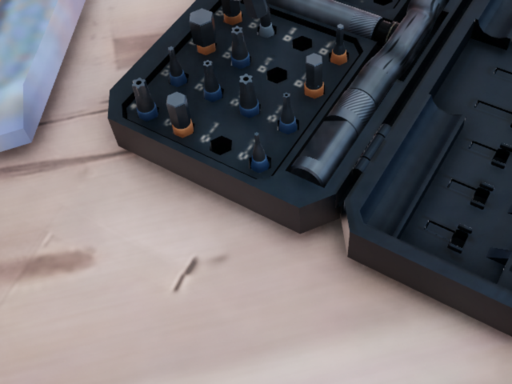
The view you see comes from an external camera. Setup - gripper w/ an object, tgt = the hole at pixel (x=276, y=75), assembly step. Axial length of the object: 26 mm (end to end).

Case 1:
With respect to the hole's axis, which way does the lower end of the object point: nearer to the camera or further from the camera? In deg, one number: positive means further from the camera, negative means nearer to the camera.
-4.8
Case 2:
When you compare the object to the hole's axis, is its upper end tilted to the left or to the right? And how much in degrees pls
Left, 11.0°
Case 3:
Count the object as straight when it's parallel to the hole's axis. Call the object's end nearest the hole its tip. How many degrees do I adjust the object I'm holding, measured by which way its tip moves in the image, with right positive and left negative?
-11.0°
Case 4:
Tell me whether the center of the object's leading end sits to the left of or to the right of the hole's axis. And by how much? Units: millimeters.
Left, 4.6 mm
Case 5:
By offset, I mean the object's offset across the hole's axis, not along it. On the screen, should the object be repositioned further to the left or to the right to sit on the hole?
It should be repositioned further to the right.
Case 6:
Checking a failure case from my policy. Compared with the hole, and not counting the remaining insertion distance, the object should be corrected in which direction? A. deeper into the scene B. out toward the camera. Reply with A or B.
B
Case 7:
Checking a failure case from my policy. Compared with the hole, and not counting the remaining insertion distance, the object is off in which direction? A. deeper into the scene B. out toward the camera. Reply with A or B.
A
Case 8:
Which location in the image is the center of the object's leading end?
(258, 13)
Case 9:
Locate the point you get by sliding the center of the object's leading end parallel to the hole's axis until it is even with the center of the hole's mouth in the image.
(262, 61)
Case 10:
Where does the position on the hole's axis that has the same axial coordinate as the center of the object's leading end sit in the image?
(273, 27)
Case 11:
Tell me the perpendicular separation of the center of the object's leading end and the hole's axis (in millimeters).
8.6 mm
